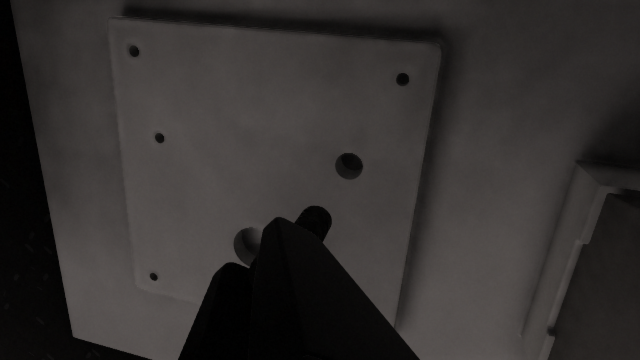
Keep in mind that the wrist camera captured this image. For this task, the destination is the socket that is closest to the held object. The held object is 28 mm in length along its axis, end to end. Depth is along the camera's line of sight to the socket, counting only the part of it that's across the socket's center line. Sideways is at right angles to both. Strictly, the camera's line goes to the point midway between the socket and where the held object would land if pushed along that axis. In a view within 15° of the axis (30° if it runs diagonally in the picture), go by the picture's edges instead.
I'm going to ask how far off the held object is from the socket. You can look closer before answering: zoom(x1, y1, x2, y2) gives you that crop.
zoom(260, 80, 410, 230)
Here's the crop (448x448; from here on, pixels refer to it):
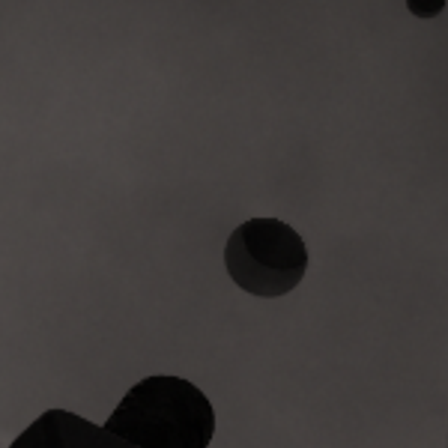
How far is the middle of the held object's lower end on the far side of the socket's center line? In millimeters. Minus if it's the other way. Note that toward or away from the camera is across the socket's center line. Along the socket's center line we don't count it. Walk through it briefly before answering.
Leading end at [169, 416], socket at [265, 257]
Gap along the axis ≈ 32.9 mm
Pushed straight in, it lands at [246, 290]
Its miss has a component of 37.6 px away from the camera
Scale that way ≈ 8.49 px/mm
Offset = 37.6 / 8.49 = 4.4 mm
Answer: +4.4
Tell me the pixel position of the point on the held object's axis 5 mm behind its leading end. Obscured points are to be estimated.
[153, 441]
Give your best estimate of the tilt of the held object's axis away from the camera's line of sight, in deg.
29°
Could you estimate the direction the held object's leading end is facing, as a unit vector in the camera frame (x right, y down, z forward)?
[0.25, -0.33, 0.91]
